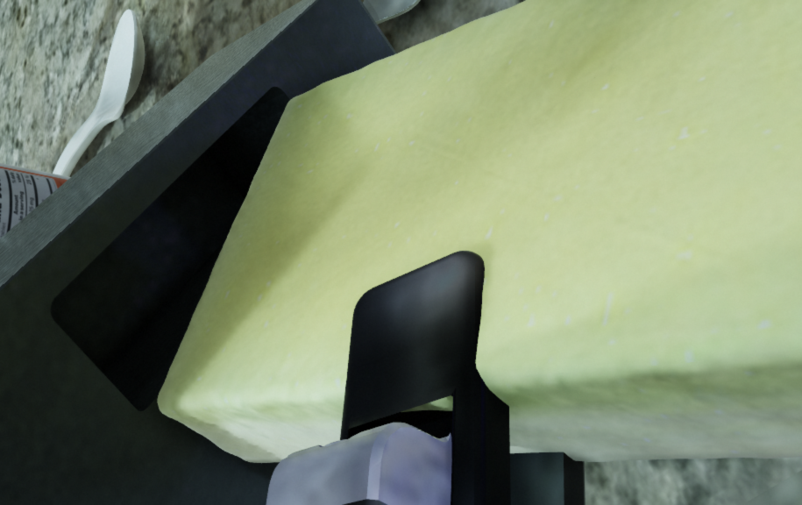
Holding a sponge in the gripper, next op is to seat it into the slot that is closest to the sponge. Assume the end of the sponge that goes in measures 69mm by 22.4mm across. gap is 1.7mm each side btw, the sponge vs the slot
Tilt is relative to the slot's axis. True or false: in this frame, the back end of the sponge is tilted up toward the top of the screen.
False

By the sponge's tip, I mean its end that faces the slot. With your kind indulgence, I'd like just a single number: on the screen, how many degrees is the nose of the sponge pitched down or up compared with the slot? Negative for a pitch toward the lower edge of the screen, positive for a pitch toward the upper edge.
+1.9°

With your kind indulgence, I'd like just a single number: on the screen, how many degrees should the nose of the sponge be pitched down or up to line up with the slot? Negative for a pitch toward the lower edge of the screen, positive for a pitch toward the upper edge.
-1.9°

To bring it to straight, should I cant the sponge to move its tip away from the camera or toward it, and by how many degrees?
Tip away from the camera, 3.4°

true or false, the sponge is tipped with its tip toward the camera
true

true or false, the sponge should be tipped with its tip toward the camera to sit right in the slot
false

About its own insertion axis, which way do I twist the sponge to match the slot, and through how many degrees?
Clockwise, through 17.0 degrees.

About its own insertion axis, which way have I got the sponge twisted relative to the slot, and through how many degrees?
Counterclockwise, through 17.0 degrees.

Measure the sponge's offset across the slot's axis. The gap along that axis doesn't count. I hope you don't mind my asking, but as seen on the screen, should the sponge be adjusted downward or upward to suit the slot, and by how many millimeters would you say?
Upward, 9.6 mm

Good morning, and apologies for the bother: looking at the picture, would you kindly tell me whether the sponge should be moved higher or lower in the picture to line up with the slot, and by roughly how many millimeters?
Higher, by 9.6 mm
